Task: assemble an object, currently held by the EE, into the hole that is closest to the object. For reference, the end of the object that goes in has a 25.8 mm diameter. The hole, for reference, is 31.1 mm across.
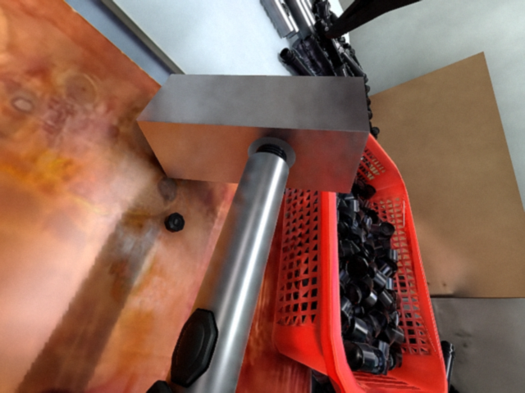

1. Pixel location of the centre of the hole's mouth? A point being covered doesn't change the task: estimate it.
(271, 156)
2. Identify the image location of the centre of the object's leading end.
(272, 153)
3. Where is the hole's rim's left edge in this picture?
(247, 150)
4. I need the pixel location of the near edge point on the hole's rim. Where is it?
(275, 137)
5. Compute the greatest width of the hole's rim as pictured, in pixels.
48
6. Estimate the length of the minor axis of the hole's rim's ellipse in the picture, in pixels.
35
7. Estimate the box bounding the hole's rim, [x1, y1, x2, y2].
[247, 136, 295, 172]
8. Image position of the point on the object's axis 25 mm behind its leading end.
(262, 185)
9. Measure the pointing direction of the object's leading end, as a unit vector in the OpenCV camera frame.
[0.24, -0.81, 0.53]
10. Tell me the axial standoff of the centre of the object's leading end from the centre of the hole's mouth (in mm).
3.0
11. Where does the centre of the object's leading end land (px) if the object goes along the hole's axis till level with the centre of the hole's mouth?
(272, 150)
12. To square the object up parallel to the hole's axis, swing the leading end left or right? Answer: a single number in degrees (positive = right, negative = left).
-4
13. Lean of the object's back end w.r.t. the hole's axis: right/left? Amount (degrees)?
4 degrees left
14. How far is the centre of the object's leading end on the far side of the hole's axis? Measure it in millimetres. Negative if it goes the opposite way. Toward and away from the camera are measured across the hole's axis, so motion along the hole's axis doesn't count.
-5.1
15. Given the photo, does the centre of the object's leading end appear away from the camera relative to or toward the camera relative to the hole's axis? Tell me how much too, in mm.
5.1 mm toward
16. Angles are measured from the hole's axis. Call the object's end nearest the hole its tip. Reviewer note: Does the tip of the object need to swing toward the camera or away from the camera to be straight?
The tip needs to swing 4° away from the camera.
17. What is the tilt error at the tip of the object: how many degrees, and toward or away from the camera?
4° toward the camera
